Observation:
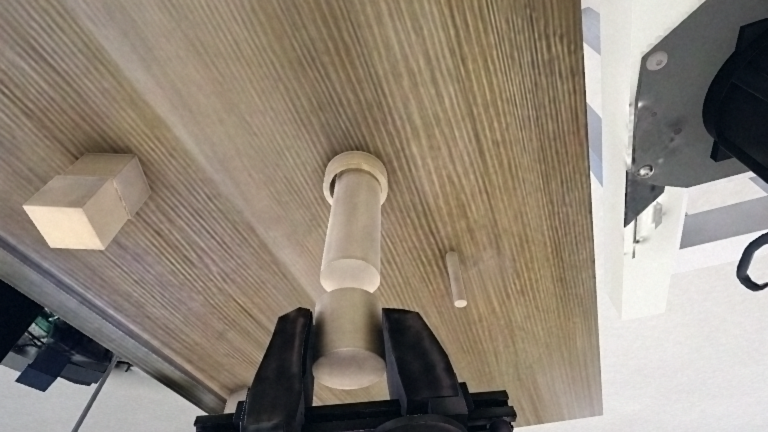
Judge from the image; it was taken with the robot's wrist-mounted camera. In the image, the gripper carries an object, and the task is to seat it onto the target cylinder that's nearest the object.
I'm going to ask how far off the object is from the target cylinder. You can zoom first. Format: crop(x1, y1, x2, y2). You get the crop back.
crop(230, 190, 440, 400)
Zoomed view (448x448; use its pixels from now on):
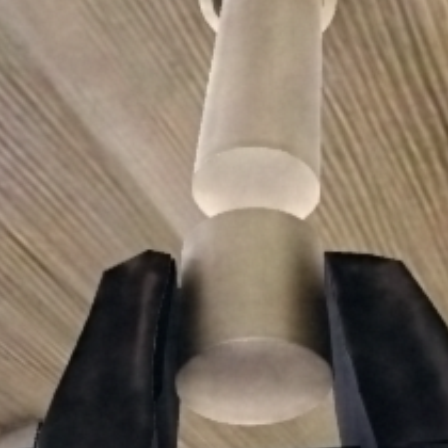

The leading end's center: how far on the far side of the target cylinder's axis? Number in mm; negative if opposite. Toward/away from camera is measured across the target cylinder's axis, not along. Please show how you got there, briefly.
Leading end at [252, 253], target cylinder at [256, 191]
Gap along the axis ≈ 18.3 mm
Pushed straight on, it lands at [258, 186]
Its miss has a component of 5.2 px to the near side
Scale that way ≈ 2.94 px/mm
Offset = 5.2 / 2.94 = 1.8 mm
Answer: -1.8

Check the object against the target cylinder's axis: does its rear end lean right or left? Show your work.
Leading end at [252, 253]
20 mm back along its center line: [254, 340]
If it were straight, that would be at [246, 341]
The difference has a component of 8.1 px right
At about 5.33 px/mm, that's 8.1 / 5.33 = 1.5 mm
Its rear end leans asin(1.5 / 20) = 4° that way, so its leading end points left
Answer: Right
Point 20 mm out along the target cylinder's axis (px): [250, 266]
